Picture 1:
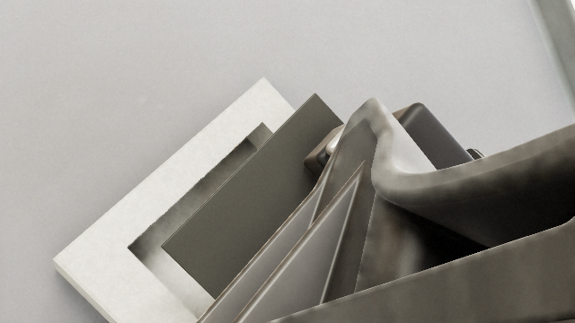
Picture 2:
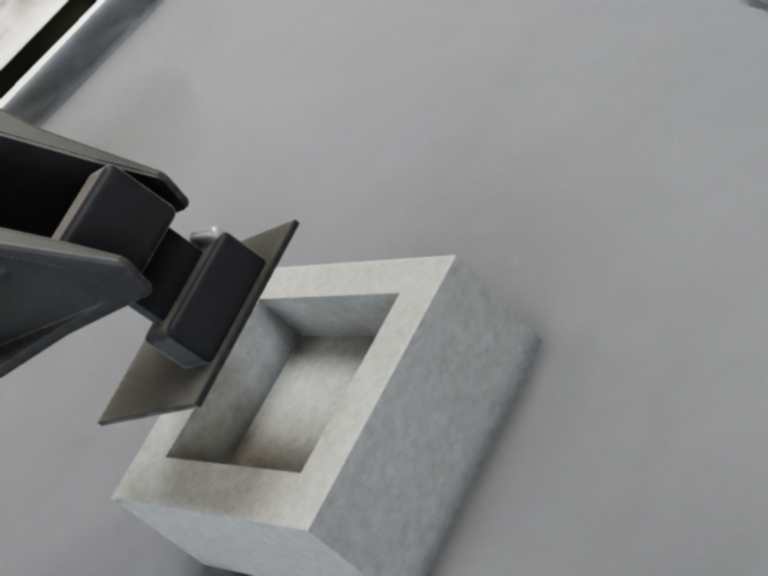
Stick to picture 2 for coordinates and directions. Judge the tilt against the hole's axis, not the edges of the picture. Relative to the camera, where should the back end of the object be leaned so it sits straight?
Toward the camera

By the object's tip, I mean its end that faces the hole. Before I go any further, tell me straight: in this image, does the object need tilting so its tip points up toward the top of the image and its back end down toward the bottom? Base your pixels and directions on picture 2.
No

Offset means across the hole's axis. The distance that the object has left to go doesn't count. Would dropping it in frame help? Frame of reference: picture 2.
No

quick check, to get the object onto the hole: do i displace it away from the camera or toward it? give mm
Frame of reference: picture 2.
away from the camera, 4.3 mm
